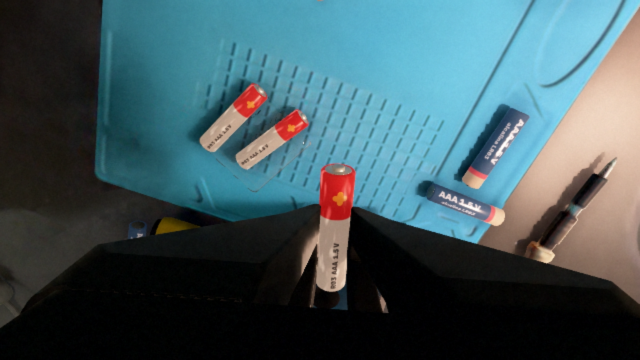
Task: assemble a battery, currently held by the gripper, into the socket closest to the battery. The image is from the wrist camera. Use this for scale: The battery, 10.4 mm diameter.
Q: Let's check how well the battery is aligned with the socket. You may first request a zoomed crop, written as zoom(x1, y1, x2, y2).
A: zoom(270, 190, 440, 360)
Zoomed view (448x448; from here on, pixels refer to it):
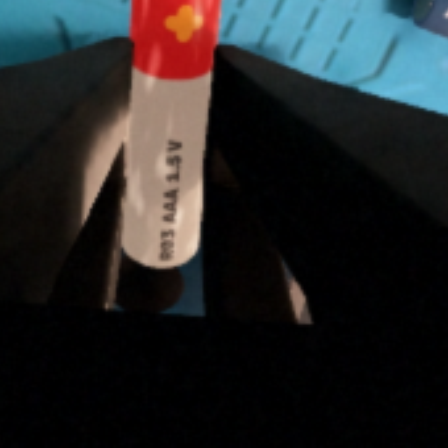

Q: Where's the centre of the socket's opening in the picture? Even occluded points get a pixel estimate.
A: (144, 282)

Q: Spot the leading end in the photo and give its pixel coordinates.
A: (159, 242)

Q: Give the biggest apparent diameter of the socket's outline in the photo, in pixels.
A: 81

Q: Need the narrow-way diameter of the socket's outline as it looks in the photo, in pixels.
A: 60

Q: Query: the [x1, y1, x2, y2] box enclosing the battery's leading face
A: [120, 216, 198, 271]

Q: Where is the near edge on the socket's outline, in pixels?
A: (141, 313)

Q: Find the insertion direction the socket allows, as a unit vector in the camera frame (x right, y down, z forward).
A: [-0.04, 0.91, 0.41]

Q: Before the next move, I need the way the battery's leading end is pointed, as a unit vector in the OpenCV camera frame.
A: [-0.04, 0.91, 0.41]

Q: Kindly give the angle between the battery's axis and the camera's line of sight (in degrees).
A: 48

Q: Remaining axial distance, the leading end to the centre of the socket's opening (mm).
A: 12 mm

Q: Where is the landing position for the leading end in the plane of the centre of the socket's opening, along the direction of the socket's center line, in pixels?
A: (154, 308)

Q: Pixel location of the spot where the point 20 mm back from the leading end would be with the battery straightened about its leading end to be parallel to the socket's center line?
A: (167, 116)

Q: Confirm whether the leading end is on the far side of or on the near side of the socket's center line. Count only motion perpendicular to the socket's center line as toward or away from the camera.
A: near side

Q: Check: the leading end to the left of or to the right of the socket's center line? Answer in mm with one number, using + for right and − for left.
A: +2

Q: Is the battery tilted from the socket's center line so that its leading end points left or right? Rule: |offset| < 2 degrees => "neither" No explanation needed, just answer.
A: neither

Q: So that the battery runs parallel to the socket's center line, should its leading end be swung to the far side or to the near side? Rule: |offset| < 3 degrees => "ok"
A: ok
